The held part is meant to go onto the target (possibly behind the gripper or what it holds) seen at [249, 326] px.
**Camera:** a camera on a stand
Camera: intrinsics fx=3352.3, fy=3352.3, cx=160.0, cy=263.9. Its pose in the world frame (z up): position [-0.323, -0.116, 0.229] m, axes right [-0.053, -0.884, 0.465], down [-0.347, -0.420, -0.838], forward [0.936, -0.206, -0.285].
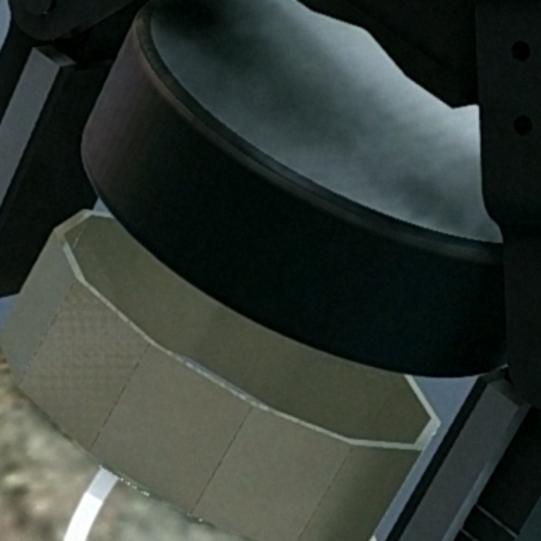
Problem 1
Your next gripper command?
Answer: Swing the held part's back end 3 deg right and 8 deg farther from the camera, pivoting on its lower end. Then slide it straight on.
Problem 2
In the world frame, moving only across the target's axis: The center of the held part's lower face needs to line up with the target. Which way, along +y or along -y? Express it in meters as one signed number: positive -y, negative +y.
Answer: -0.0006
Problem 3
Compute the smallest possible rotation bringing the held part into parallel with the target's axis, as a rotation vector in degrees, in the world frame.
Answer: [5, 7, 0]
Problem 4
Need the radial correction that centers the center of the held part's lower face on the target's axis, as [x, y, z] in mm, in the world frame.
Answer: [0.0, 0.6, 0.0]
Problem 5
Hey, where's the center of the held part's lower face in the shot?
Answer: (303, 239)
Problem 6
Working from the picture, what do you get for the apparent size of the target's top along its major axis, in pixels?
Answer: 432
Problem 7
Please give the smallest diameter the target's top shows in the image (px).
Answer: 124
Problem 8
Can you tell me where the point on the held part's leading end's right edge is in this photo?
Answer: (523, 350)
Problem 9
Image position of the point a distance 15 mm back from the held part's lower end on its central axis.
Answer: (350, 145)
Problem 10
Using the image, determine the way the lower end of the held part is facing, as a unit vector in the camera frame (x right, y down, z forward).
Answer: [-0.39, 0.82, 0.41]
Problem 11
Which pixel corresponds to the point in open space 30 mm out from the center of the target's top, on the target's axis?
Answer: (356, 137)
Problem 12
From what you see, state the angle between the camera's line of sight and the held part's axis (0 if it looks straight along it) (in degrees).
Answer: 67
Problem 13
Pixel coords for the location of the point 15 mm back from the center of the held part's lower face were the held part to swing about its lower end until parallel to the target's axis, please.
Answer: (357, 143)
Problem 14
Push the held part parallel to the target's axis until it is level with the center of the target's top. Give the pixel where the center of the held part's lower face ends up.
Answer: (252, 328)
